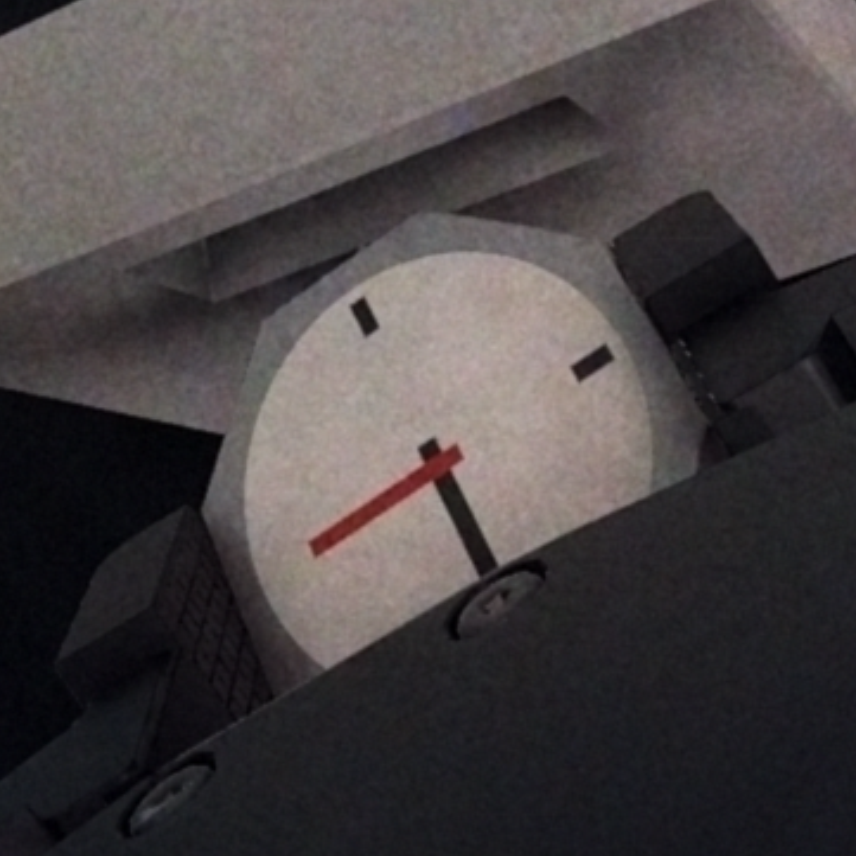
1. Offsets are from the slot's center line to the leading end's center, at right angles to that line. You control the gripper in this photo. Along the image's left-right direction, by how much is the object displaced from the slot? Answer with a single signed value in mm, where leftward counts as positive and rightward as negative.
+1 mm
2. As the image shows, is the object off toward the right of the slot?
No
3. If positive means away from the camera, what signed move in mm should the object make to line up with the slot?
-4 mm
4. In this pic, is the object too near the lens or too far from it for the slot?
Too far
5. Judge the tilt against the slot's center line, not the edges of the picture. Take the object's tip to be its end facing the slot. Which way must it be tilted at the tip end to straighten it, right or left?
right
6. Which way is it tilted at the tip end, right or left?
left
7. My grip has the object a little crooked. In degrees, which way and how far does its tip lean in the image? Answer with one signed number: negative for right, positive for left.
12°
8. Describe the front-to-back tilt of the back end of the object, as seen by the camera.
Leaning toward the camera
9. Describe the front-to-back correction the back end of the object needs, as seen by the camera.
Leaning away from the camera
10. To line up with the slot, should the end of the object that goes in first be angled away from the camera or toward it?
toward
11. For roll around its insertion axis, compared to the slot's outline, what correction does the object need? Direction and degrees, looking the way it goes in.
Counterclockwise 2°
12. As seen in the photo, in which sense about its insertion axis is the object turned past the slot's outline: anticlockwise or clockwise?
clockwise
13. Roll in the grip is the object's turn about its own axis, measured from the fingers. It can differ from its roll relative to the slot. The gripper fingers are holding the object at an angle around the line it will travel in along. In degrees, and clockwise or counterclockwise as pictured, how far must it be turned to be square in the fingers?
6 degrees, clockwise
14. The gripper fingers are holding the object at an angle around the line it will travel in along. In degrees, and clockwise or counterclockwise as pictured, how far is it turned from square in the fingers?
6 degrees, counterclockwise
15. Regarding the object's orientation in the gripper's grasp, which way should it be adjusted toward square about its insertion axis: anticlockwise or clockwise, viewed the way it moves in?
Clockwise
